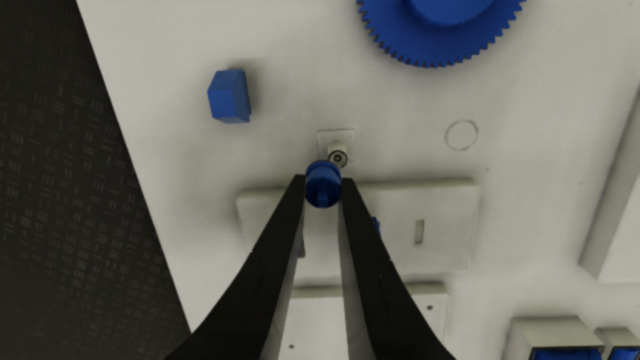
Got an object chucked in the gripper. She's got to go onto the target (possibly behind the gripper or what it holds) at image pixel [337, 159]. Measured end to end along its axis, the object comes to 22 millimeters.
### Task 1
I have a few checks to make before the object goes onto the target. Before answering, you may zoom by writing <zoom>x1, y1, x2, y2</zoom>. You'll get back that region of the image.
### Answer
<zoom>280, 140, 380, 240</zoom>
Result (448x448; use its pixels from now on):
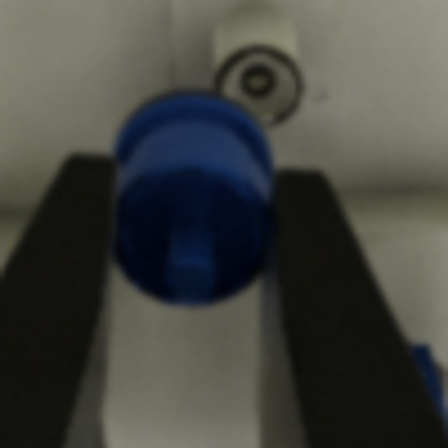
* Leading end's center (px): [192, 161]
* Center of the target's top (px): [258, 89]
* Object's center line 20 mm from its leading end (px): [190, 267]
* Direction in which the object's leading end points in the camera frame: [0.01, -0.43, 0.90]
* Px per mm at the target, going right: 10.6
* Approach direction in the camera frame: [0.03, -0.41, 0.91]
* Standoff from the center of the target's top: 6.8 mm
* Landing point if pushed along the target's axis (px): [193, 133]
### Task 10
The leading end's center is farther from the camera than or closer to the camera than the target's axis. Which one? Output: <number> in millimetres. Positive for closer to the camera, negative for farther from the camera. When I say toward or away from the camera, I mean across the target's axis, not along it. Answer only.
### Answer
-4.4
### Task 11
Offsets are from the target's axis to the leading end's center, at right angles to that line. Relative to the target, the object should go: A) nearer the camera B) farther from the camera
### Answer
A
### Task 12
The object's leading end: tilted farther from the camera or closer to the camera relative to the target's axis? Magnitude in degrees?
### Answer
Closer, 1°
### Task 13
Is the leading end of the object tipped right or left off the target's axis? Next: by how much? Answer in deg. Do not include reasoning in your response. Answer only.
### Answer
Left, 1°
